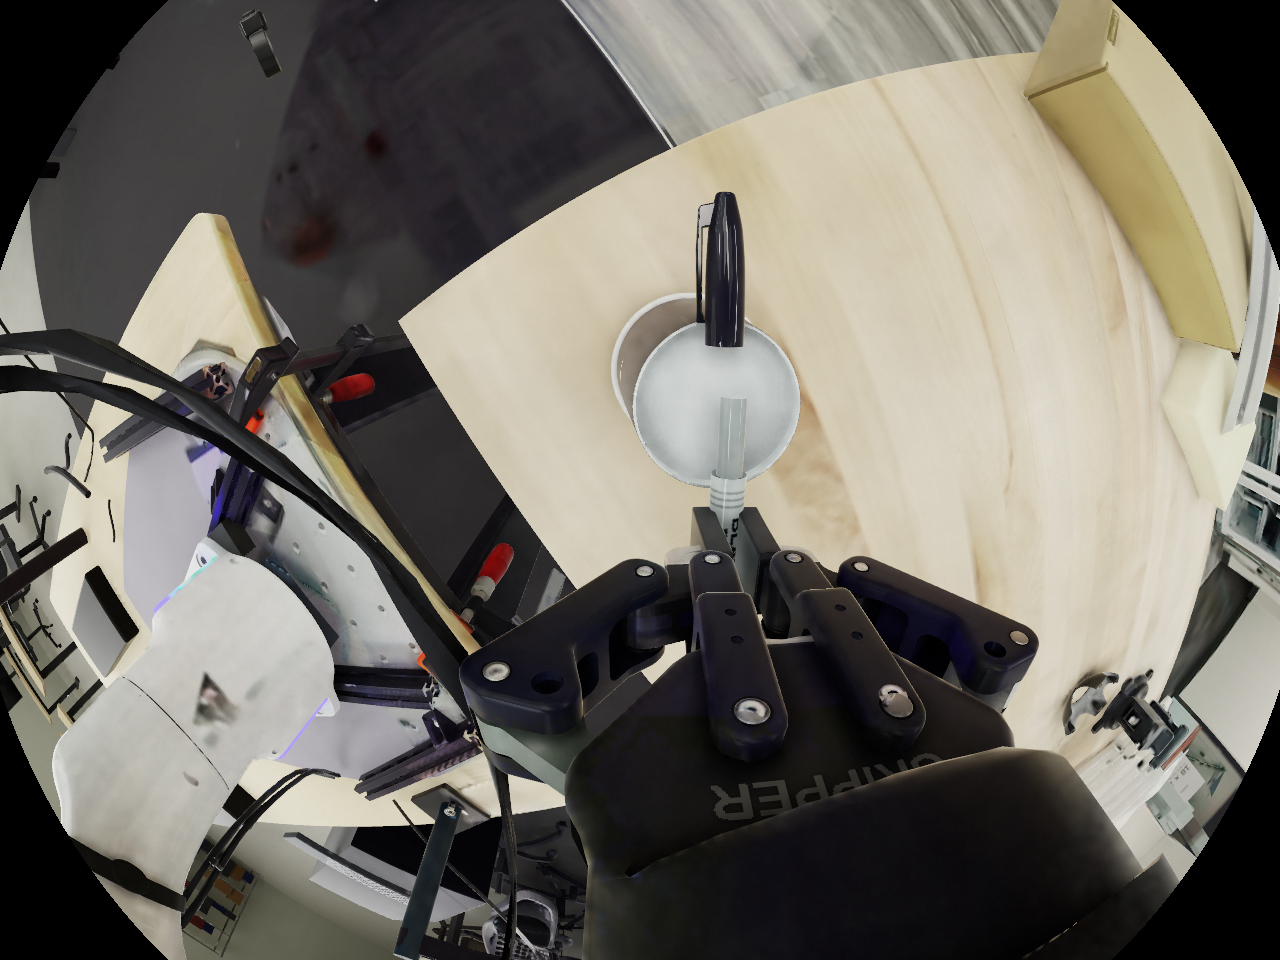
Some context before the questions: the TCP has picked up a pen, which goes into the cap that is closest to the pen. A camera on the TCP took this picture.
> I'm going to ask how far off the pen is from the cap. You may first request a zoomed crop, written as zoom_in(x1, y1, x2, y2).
zoom_in(650, 330, 820, 500)
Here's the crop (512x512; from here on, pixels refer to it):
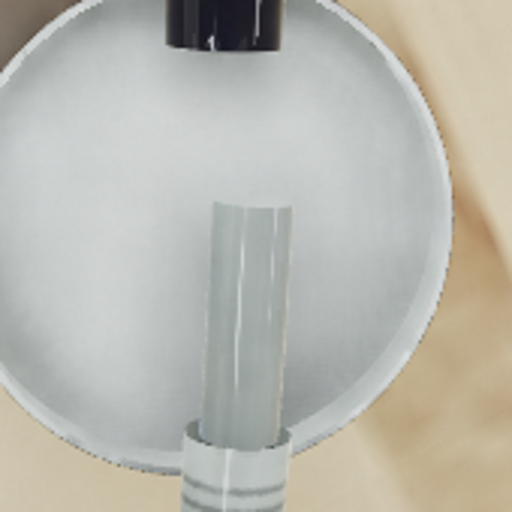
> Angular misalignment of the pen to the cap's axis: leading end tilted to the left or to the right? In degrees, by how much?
0°
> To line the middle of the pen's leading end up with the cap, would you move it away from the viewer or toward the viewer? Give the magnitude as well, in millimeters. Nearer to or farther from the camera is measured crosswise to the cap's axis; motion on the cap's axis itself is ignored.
Hard to tell from this view: somewhere between 10 mm toward and 9 mm away. A closer look or another angle would help.
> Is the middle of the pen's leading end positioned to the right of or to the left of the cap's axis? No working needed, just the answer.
Right
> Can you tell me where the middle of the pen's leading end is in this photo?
[252, 201]
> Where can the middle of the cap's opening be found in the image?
[223, 48]
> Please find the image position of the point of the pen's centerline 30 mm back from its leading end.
[236, 462]
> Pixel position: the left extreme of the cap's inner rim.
[175, 46]
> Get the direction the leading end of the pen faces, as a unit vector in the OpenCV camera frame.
[0.01, -0.94, -0.33]
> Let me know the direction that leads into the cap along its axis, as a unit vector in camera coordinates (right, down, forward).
[0.00, -0.93, -0.36]
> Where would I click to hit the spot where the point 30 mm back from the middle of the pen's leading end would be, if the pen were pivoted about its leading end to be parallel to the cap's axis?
[237, 459]
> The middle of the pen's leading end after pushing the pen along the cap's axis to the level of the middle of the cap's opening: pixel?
[258, 52]
